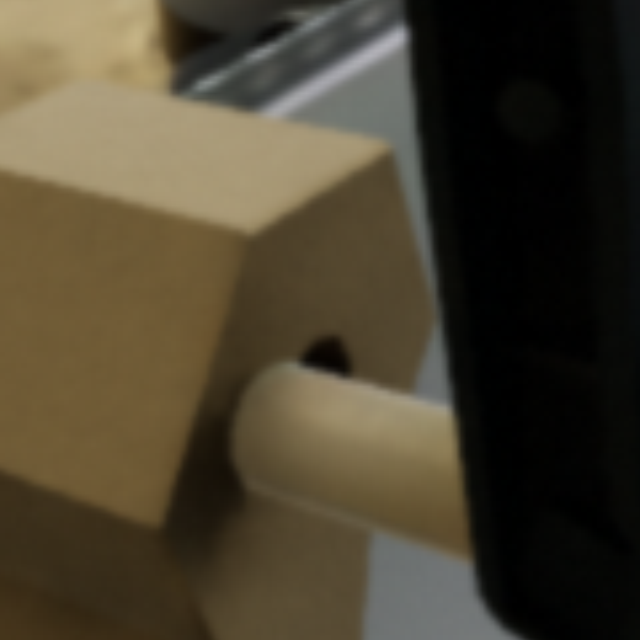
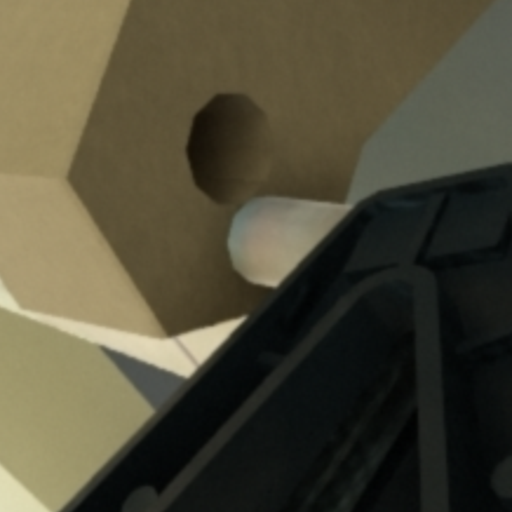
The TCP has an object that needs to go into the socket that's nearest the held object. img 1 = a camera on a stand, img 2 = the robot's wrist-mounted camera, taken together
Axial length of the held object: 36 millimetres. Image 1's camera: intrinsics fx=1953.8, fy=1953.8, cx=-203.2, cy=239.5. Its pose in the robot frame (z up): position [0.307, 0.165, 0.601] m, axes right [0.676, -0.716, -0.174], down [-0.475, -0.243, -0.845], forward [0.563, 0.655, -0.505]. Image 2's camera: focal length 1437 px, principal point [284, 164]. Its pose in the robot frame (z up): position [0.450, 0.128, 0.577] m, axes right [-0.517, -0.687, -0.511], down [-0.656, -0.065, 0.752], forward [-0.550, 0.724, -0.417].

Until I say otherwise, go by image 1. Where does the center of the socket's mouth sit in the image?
[311, 411]
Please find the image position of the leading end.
[257, 422]
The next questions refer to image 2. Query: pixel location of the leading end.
[256, 238]
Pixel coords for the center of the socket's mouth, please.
[231, 149]
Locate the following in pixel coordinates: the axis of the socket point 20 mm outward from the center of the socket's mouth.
[409, 158]
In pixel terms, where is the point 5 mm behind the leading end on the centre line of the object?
[296, 244]
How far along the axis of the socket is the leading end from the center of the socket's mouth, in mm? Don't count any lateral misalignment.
0.5 mm
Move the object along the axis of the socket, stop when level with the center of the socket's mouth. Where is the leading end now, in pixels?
[251, 237]
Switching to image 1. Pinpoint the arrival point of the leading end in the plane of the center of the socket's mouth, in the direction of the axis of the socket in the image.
[249, 419]
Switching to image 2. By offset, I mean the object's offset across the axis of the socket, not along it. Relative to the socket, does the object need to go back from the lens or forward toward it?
Forward toward the lens, 3.1 mm.
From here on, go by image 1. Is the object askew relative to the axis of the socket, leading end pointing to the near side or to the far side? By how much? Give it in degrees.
1° to the far side
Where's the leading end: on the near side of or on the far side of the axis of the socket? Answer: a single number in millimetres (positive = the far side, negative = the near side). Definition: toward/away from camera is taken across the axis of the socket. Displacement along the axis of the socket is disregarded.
-7.7
